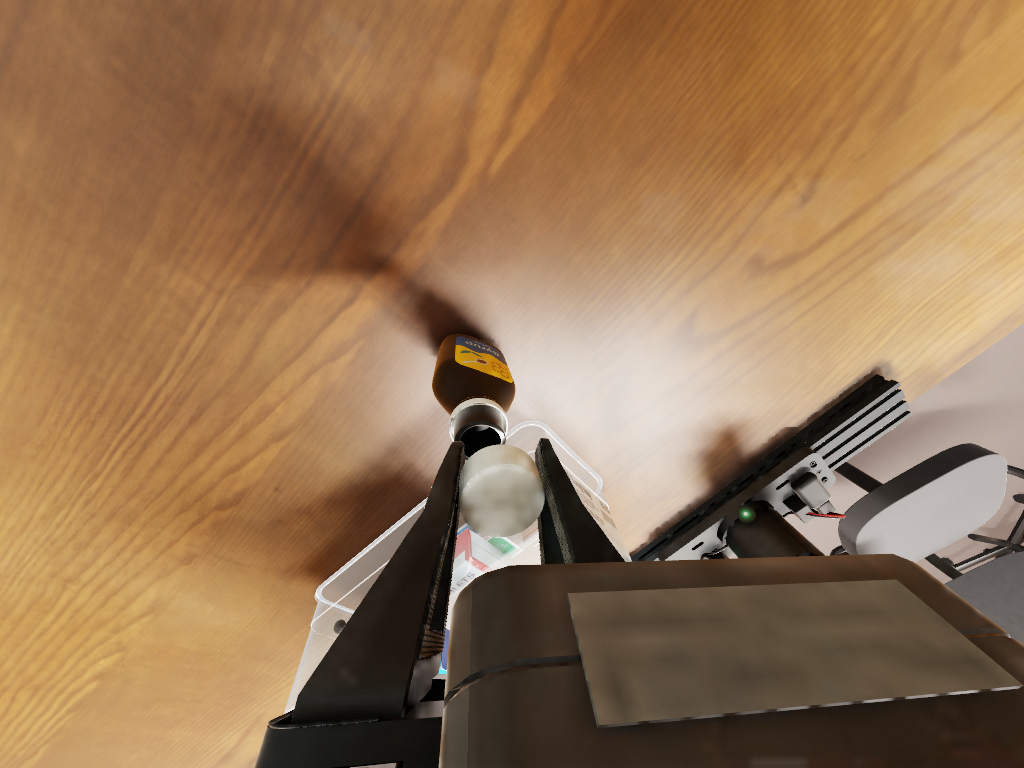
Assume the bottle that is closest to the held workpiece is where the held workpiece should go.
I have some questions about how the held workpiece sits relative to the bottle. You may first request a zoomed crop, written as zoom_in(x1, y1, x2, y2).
zoom_in(380, 380, 550, 550)
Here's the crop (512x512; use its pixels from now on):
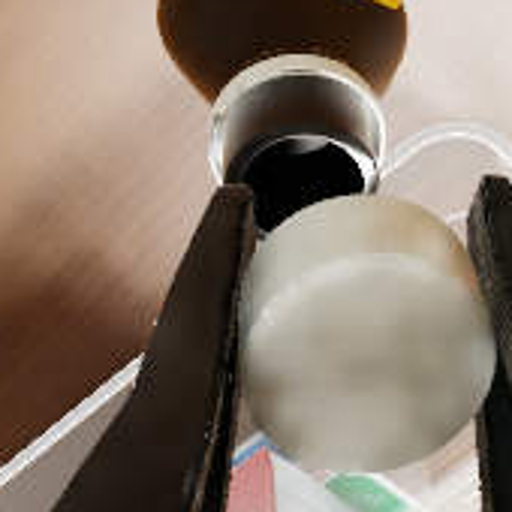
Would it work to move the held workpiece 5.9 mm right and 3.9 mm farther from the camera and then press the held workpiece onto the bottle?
No. That move goes the wrong way. Tilt the held workpiece's rear end 11 deg farther from the camera, pivoting on its leading end. Shift the held workpiece 5.9 mm left and 3.9 mm farther from the camera. Then slide it straight on.
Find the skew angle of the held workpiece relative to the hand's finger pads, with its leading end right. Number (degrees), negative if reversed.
-1
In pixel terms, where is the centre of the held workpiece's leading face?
(359, 302)
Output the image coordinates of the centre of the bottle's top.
(302, 189)
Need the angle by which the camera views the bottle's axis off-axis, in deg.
36
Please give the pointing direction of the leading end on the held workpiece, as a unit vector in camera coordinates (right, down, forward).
[-0.13, -0.26, 0.96]
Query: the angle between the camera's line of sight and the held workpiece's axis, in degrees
32
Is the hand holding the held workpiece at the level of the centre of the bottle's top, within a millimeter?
No
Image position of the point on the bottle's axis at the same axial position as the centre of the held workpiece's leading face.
(316, 333)
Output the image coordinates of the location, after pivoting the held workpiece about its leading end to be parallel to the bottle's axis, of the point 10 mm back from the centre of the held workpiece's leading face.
(368, 362)
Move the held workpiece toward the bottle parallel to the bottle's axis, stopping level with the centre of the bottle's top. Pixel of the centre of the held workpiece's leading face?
(336, 163)
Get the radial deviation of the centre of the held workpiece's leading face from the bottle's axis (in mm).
7.1
